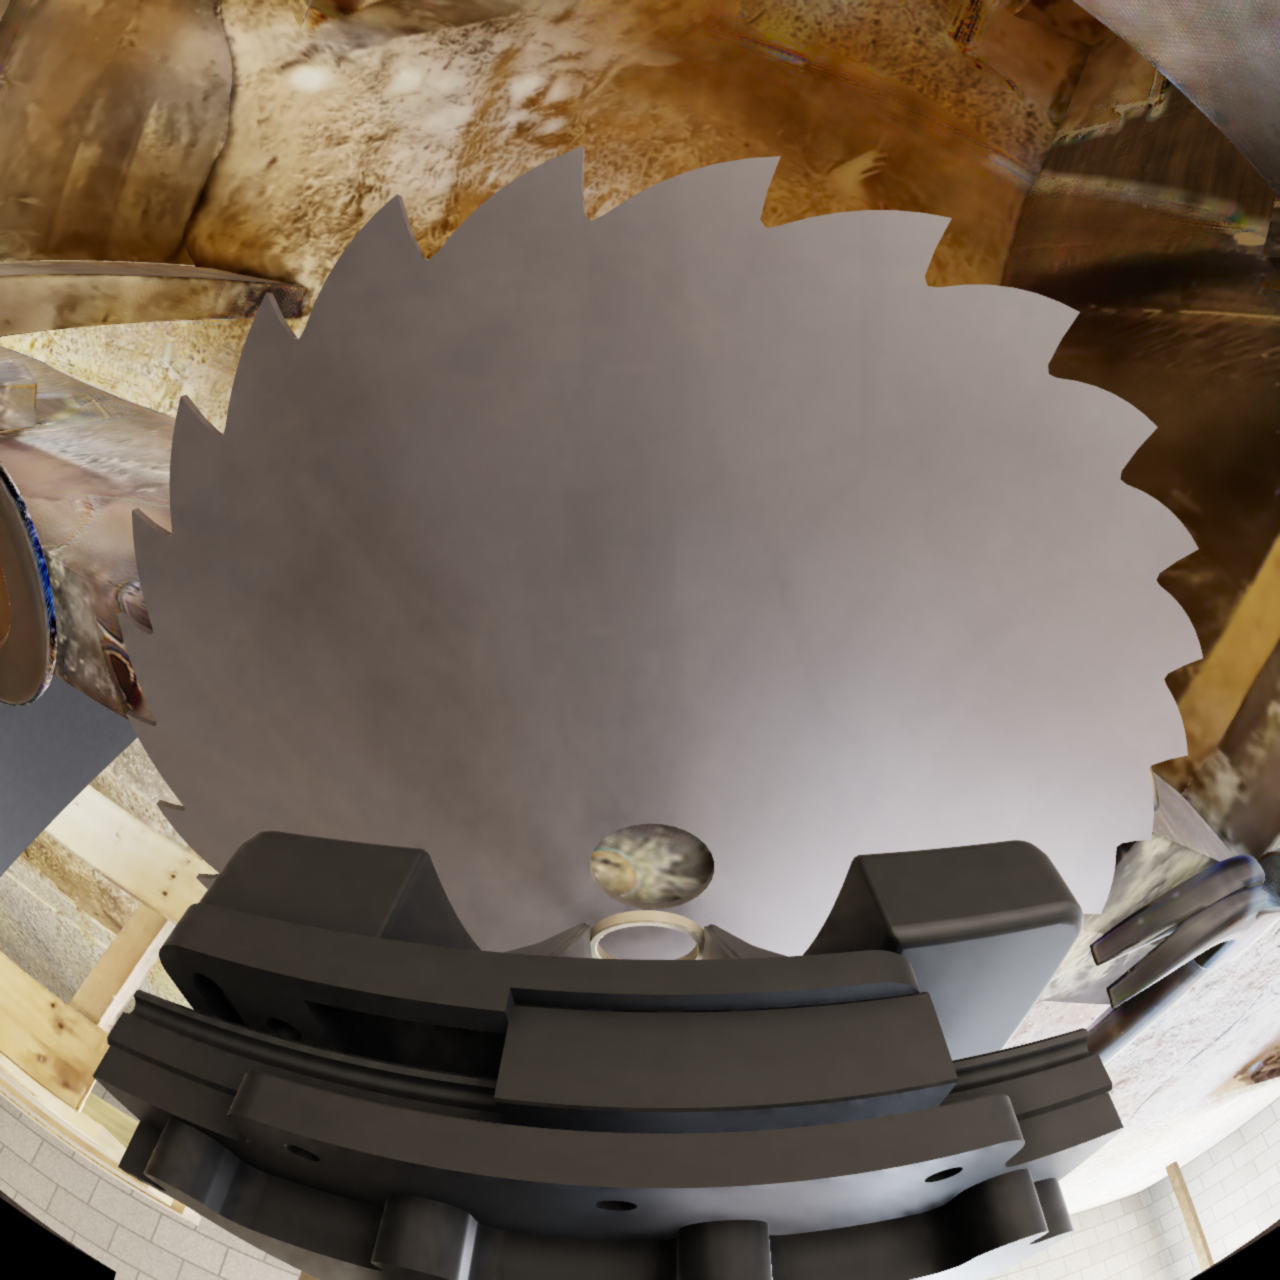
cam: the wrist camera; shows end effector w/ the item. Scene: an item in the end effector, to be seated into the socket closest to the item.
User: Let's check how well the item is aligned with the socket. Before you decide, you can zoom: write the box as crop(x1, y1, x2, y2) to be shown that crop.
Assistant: crop(480, 790, 770, 1080)
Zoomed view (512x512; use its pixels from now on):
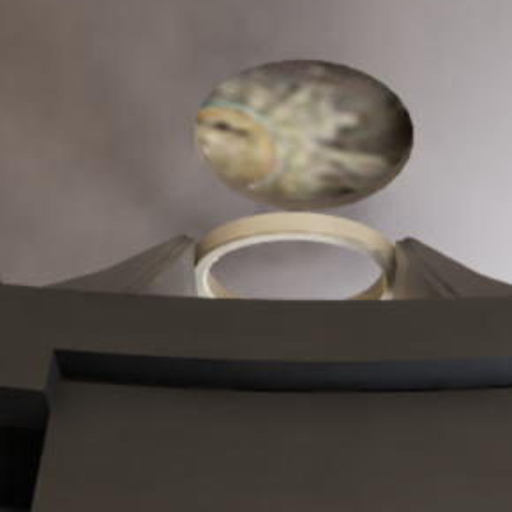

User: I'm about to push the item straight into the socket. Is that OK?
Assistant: Not yet. Tilt the item's tail end 8° closer to the camera, pivoting on its leading end. Shift the item 0.1 cm right and 2.0 cm closer to the camera. Then push it straight in.

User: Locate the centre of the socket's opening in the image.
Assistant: (303, 140)

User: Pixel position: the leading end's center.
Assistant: (295, 265)

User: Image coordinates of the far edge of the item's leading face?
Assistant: (293, 312)

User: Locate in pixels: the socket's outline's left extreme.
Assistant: (193, 135)

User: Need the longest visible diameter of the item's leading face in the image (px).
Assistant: 209

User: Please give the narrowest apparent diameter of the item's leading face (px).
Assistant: 100

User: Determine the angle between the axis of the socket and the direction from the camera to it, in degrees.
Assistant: 46

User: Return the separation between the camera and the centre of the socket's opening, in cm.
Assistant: 15.9 cm

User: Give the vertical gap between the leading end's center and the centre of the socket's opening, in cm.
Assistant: 0.7

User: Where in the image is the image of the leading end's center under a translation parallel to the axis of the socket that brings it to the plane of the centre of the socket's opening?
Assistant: (296, 229)
